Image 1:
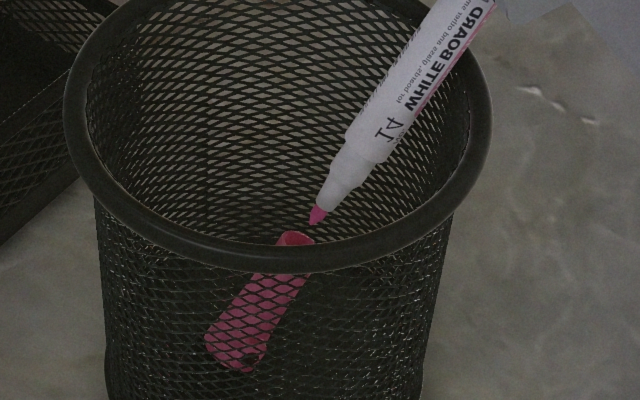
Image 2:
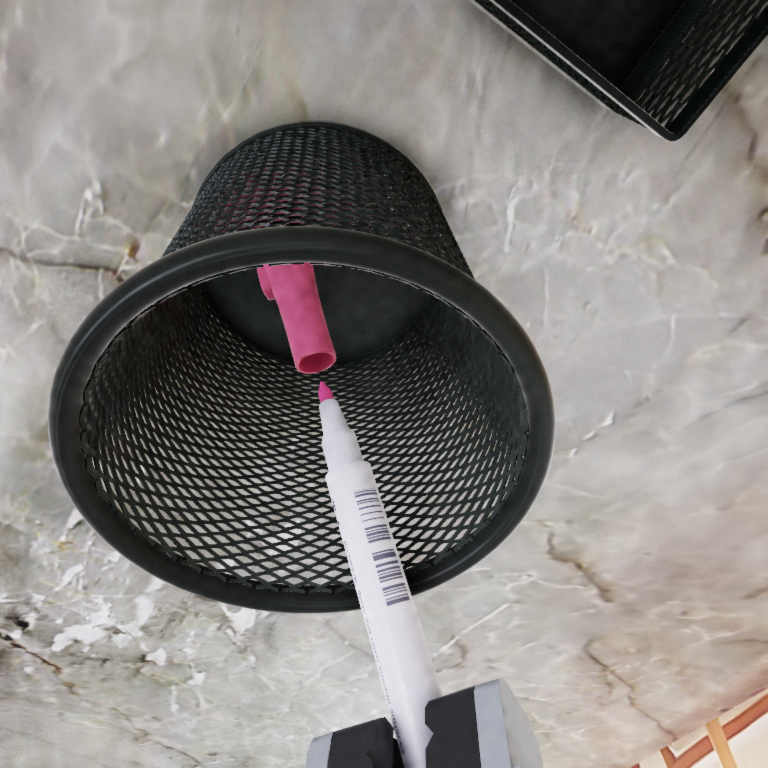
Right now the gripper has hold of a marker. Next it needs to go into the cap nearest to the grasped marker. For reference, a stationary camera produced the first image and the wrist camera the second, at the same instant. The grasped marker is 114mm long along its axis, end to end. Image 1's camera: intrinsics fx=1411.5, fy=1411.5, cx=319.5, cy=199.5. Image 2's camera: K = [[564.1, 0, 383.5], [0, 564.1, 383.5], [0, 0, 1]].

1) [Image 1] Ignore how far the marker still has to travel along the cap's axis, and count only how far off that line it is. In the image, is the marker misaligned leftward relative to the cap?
Yes
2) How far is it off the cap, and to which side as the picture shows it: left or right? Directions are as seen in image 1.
1.4 mm to the left
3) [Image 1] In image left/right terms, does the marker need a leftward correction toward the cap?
No
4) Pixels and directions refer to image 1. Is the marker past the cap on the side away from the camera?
No
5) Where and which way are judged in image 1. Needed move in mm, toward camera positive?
-0.7 mm
